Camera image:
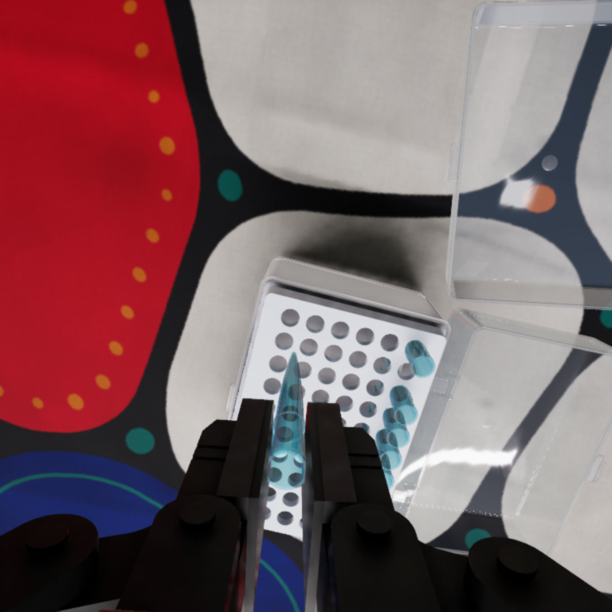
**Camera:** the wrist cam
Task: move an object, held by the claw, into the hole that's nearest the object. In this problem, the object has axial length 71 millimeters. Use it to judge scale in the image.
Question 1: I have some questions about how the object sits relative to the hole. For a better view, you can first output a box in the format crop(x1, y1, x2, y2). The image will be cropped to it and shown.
crop(240, 280, 370, 410)
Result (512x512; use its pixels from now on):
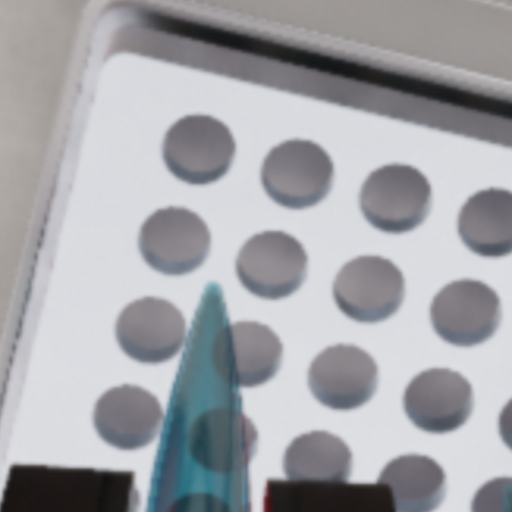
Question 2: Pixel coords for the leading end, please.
(213, 289)
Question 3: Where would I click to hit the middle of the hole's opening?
(199, 149)
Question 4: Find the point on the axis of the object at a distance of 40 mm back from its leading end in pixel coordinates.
(199, 492)
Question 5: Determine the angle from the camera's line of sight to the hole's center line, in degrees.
18°
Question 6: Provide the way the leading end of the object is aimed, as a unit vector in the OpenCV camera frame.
[0.00, -0.25, 0.97]
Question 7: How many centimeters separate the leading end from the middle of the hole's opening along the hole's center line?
4.24 cm
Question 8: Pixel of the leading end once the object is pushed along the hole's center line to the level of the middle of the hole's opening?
(229, 136)
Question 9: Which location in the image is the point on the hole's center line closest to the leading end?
(175, 304)
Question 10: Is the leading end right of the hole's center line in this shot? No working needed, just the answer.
Yes
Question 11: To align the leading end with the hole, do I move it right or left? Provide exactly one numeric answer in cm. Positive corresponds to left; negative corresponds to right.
0.30
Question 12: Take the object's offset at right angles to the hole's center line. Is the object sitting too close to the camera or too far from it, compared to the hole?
Too close
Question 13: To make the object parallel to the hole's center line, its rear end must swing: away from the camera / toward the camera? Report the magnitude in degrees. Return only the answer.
Away, 2°
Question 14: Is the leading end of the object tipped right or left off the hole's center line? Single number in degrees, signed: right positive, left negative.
-1
